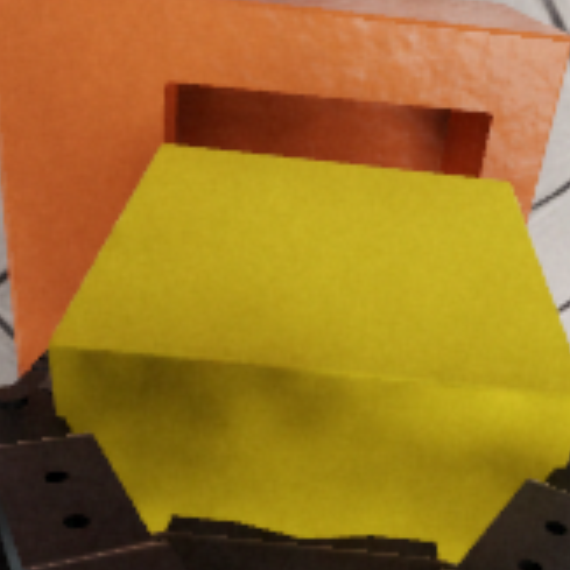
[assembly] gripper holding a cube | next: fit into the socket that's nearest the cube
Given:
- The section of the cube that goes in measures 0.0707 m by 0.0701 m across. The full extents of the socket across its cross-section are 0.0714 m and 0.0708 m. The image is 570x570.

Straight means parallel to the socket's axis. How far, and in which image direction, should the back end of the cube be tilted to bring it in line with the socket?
8° to the right
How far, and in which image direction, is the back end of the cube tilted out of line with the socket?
8° to the left
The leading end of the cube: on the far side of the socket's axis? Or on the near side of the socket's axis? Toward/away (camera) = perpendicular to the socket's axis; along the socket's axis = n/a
far side
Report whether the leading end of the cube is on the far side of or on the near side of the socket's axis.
far side
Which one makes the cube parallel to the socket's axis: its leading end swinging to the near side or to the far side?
far side
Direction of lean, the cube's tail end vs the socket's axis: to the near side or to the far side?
far side
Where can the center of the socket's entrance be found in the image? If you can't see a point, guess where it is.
(315, 250)
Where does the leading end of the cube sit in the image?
(320, 308)
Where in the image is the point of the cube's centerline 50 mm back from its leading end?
(306, 460)
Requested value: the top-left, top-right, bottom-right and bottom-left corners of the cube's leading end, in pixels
(160, 141), (511, 180), (446, 440), (166, 411)
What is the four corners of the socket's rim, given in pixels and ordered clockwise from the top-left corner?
(164, 80), (493, 113), (435, 385), (161, 370)
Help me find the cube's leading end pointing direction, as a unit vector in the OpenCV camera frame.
[0.04, -0.59, 0.81]
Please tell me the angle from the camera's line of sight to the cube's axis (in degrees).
32 deg
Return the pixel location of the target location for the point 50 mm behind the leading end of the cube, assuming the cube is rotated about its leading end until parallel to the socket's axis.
(342, 438)
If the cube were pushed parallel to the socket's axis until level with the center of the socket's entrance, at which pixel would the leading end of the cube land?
(315, 280)
